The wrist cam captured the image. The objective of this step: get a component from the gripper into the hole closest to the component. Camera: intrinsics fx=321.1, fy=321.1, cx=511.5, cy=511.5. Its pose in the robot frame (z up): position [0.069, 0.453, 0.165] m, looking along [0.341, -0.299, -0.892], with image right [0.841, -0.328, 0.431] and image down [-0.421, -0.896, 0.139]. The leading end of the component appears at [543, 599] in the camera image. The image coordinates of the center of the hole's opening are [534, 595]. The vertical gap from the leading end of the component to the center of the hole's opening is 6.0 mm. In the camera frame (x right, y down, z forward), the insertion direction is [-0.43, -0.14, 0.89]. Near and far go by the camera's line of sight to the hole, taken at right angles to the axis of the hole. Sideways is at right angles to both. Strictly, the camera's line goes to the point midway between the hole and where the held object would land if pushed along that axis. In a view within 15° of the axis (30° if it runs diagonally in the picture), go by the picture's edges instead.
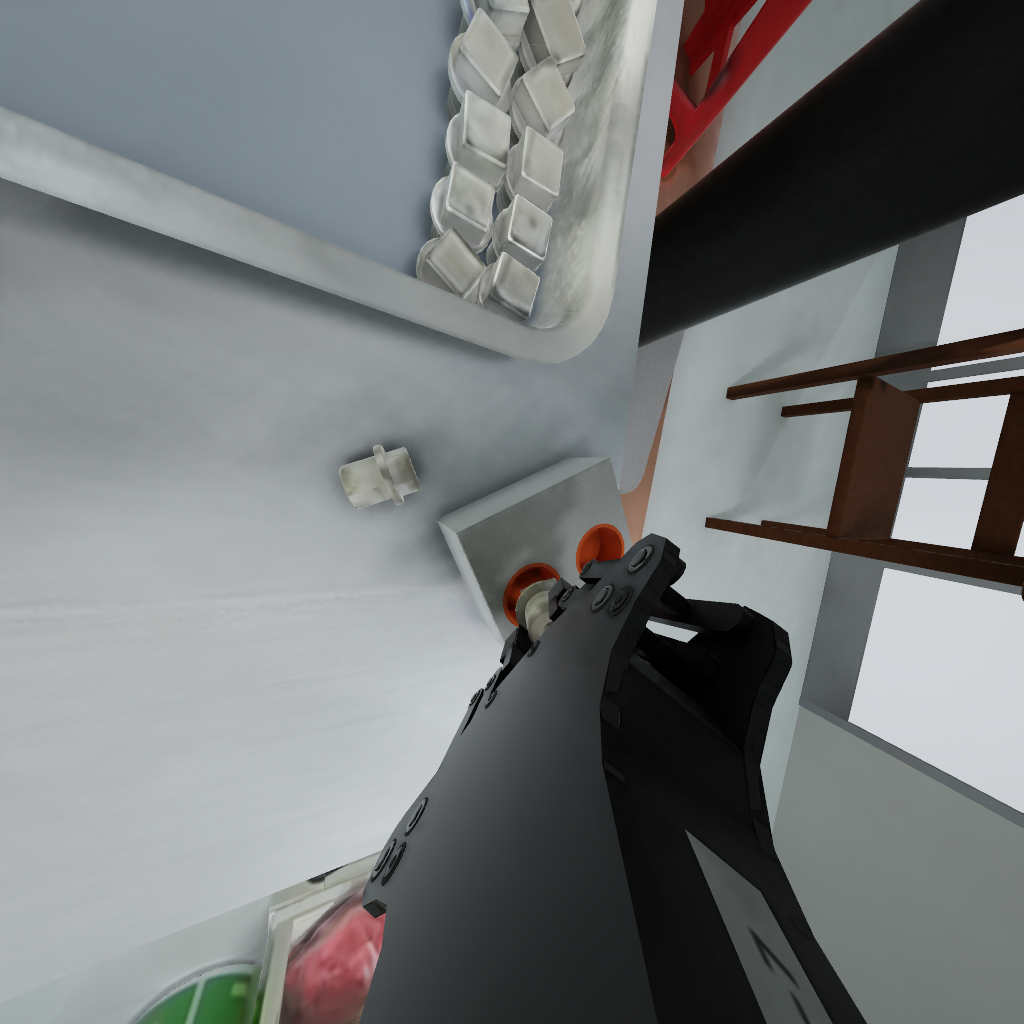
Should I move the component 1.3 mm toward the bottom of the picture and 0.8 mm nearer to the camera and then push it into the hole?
Not yet. Tilt the component's tail end 15° toward the top of the picture and 17° further from the camera, pivoting on its leading end. Then make that move, and slide it straight in.
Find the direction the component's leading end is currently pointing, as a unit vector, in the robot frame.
[0.36, -0.14, -0.92]
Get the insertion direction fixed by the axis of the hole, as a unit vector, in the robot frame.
[0.00, 0.00, -1.00]
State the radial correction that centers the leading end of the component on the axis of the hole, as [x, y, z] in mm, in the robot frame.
[-1.6, 0.1, 0.0]
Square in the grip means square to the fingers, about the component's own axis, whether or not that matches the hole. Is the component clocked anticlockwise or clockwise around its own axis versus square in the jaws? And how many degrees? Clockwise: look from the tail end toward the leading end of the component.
Clockwise, 30°
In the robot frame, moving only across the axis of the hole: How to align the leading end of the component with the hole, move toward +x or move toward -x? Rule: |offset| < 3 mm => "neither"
neither
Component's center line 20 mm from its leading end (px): [550, 620]
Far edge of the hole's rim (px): [553, 610]
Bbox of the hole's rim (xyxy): [506, 566, 559, 624]
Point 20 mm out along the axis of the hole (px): [557, 613]
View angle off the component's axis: 26°
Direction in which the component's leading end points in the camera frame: [-0.05, -0.16, 0.99]
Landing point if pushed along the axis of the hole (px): [536, 594]
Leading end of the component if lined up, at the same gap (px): [540, 600]
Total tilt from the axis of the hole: 23°
